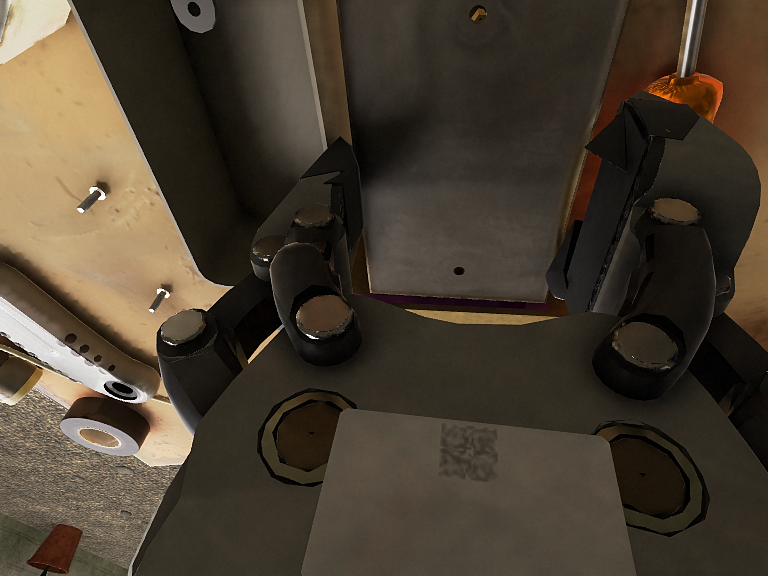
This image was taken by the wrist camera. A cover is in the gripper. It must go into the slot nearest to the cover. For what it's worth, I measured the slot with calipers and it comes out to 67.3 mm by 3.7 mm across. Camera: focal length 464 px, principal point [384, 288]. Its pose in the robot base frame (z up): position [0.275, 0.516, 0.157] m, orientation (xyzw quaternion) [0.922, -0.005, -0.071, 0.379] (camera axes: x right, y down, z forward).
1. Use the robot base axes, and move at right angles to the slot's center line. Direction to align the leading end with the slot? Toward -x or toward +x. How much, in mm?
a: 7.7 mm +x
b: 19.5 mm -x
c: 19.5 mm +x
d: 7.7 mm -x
d
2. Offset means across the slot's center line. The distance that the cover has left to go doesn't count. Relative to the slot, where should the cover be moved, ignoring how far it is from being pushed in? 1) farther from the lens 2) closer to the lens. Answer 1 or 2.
2
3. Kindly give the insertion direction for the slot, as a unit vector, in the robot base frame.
[0.00, -1.00, 0.00]
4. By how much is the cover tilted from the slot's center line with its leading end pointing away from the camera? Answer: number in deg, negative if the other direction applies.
1
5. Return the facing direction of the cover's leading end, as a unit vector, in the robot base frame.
[-0.01, -1.00, -0.01]
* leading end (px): [455, 297]
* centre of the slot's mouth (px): [435, 301]
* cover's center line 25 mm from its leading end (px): [460, 246]
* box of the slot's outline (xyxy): [347, 293, 526, 309]
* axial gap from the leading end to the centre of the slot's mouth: 1.1 mm
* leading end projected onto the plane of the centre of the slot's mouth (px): [455, 299]
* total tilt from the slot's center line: 1 deg
